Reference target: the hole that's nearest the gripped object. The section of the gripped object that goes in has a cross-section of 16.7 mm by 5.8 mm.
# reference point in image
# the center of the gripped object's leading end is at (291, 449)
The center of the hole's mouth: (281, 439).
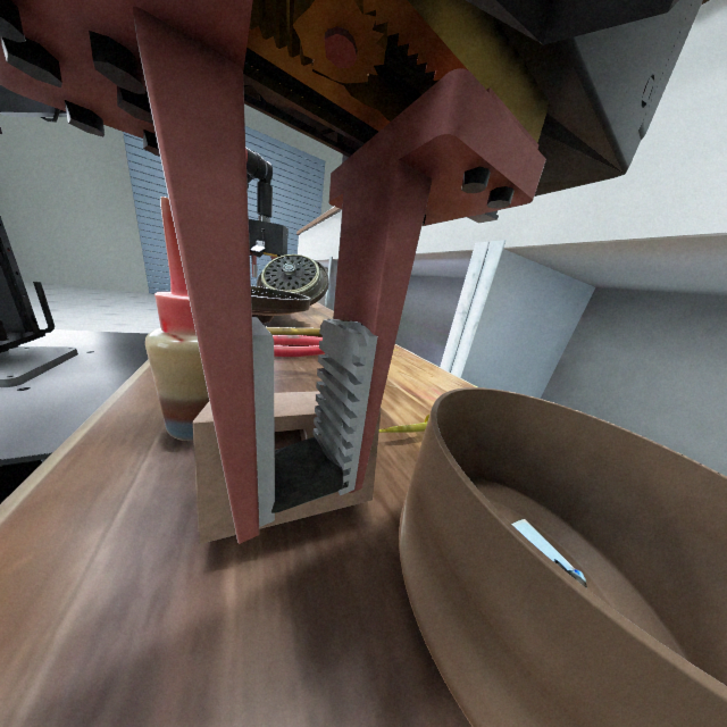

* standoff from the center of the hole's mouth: 11 mm
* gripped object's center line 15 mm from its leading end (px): (302, 478)
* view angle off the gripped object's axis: 30 deg
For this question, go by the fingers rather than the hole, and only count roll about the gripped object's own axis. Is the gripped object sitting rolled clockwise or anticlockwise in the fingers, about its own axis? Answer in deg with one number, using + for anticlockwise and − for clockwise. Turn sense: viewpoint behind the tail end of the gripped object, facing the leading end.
1
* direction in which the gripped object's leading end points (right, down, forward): [-0.48, -0.13, 0.87]
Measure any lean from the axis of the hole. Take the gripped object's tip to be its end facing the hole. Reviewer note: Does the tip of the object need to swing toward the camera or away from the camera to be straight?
The tip needs to swing 2° toward the camera.
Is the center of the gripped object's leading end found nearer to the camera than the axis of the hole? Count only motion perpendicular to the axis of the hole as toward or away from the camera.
yes
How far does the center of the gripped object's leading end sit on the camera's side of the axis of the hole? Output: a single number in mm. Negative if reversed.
2
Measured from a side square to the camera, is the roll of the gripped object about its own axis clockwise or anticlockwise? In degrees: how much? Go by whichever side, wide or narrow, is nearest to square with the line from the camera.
15 deg clockwise
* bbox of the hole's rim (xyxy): [253, 428, 307, 452]
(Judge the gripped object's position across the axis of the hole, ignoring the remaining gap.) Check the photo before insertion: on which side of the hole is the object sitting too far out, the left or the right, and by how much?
The right, 3 mm
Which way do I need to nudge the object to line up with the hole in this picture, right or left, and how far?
Left, 3 mm
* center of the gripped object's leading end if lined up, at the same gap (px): (282, 457)
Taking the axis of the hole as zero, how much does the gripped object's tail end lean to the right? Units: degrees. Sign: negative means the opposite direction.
6
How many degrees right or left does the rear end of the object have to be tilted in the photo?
6° left.
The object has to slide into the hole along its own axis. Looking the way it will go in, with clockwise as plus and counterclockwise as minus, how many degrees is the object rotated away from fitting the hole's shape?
-4°
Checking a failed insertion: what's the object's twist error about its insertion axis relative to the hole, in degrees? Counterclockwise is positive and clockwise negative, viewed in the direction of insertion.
4°
